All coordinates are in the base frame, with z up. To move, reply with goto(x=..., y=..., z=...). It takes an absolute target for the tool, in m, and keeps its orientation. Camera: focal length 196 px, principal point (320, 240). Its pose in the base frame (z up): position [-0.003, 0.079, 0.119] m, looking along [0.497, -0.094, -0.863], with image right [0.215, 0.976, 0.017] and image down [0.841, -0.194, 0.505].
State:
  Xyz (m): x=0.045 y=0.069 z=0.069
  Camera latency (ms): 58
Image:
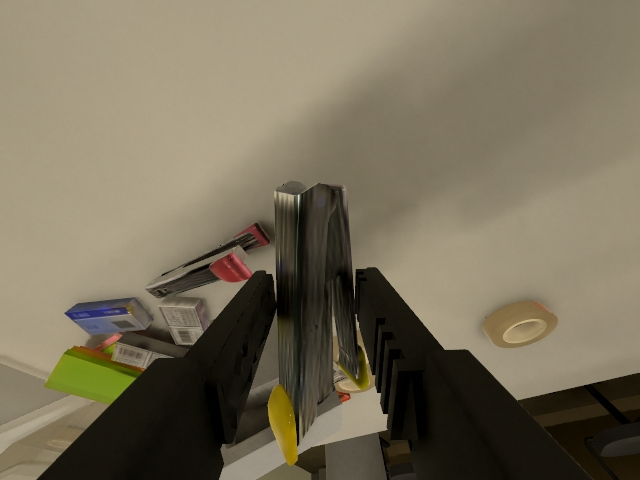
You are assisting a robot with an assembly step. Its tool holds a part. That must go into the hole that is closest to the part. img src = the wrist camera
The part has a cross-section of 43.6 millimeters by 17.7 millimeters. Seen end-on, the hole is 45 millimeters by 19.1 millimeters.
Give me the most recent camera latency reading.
58 ms
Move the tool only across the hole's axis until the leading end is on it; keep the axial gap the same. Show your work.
Now at x=0.045 y=0.069 z=0.069
Move by x=-0.005 y=-0.025 z=-0.007
x: 0.045 - 0.005 = 0.040
y: 0.069 - 0.025 = 0.044
z: 0.069 - 0.007 = 0.062
Answer: goto(x=0.040, y=0.044, z=0.062)
